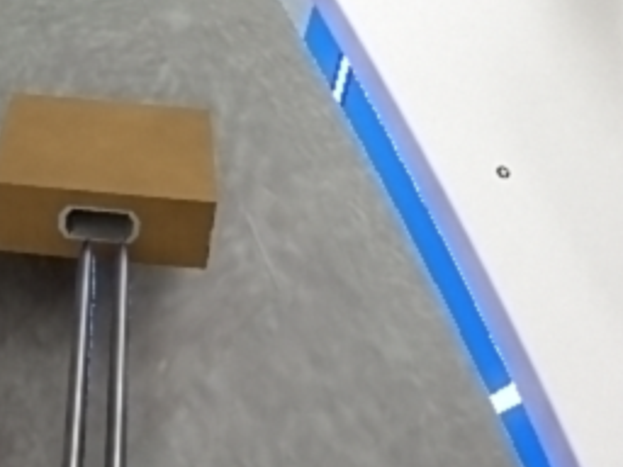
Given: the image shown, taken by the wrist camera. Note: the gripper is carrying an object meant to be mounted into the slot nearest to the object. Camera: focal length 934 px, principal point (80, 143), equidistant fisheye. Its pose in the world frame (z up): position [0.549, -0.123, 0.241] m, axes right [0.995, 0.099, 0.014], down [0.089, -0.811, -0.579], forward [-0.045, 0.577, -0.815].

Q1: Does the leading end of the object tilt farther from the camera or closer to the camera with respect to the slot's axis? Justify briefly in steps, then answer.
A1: Leading end at (105, 242)
50 mm back along its center line: (96, 423)
If it were straight, that would be at (88, 393)
The difference has a component of 31.3 px farther from the camera
At about 3.66 px/mm, that's 31.3 / 3.66 = 8.6 mm
Its rear end leans asin(8.6 / 50) = 10° that way, so its leading end points closer to the camera
Answer: closer

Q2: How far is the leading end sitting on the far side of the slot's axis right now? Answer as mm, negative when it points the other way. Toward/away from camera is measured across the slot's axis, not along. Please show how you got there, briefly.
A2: Leading end at (105, 242), slot at (99, 224)
Gap along the axis ≈ 1.3 mm
Pushed straight in, it lands at (105, 239)
Its miss has a component of 13.6 px farther from the camera
Scale that way ≈ 3.59 px/mm
Offset = 13.6 / 3.59 = 3.8 mm
Answer: 3.8

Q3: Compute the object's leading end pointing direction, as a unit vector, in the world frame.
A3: [-0.04, 0.96, -0.27]

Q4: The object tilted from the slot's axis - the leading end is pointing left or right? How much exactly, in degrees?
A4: left, 3 degrees

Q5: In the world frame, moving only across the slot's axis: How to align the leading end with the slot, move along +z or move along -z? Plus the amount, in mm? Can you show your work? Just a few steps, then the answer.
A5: Move right ≈ -1.8 mm, along [1.00, -0.01, -0.02]
Move farther from the camera ≈ -3.8 mm, along [-0.02, -0.43, -0.90]
z: -1.8 × -0.02 + -3.8 × -0.9 = 3.5 mm
Answer: +z, 3.5 mm

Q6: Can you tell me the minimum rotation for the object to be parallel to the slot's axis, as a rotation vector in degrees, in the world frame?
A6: [-10, -1, -2]
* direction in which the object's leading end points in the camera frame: [0.05, -0.63, 0.78]
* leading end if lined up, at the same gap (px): (98, 228)
